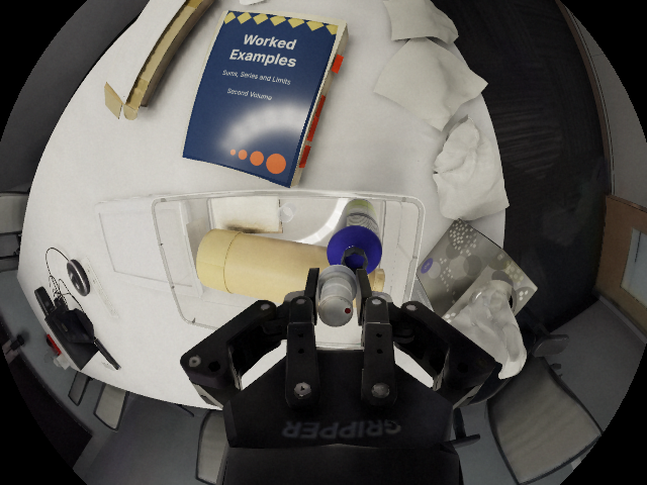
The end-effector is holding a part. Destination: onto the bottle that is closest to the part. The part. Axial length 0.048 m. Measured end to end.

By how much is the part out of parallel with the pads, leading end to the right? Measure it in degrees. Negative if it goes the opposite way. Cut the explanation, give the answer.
0
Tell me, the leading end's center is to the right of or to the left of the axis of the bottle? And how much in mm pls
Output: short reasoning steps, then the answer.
Leading end at (337, 283), bottle at (354, 264)
Gap along the axis ≈ 29.5 mm
Pushed straight on, it lands at (338, 264)
Its miss has a component of 16.0 px to the left
Scale that way ≈ 1.2 px/mm
Offset = 16.0 / 1.2 = 13.3 mm
Answer: 13.3 mm left
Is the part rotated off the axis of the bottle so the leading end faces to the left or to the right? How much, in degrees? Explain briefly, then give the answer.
Leading end at (337, 283)
30 mm back along its center line: (338, 299)
If it were straight, that would be at (335, 308)
The difference has a component of 3.1 px to the right
At about 1.66 px/mm, that's 3.1 / 1.66 = 1.9 mm
Its back end leans asin(1.9 / 30) = 4° that way, so its leading end points to the left
Answer: 4 degrees left
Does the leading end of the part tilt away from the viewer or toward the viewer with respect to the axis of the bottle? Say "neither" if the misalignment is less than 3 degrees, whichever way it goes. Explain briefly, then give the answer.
Leading end at (337, 283)
30 mm back along its center line: (338, 299)
If it were straight, that would be at (335, 308)
The difference has a component of 8.3 px toward the viewer
At about 1.32 px/mm, that's 8.3 / 1.32 = 6.3 mm
Its back end leans asin(6.3 / 30) = 12° that way, so its leading end points away from the viewer
Answer: Away
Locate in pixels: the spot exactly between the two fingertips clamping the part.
(337, 280)
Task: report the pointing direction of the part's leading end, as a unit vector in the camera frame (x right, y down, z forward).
[0.04, -0.16, 0.99]
